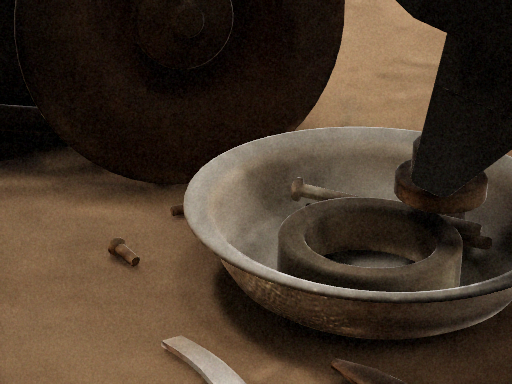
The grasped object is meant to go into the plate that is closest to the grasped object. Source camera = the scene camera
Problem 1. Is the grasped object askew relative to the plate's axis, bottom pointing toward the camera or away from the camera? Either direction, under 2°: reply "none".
none
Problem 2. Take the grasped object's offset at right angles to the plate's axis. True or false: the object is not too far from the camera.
False
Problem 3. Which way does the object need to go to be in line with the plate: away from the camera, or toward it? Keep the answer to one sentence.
It needs to go toward the camera.
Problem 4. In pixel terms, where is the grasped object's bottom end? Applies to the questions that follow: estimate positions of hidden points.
x=439, y=194
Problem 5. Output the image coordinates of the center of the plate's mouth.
x=379, y=203
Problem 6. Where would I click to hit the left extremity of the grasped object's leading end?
x=393, y=190
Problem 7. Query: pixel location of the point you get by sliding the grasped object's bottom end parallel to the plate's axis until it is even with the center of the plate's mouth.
x=439, y=198
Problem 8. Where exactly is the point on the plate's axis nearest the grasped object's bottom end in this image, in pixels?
x=379, y=199
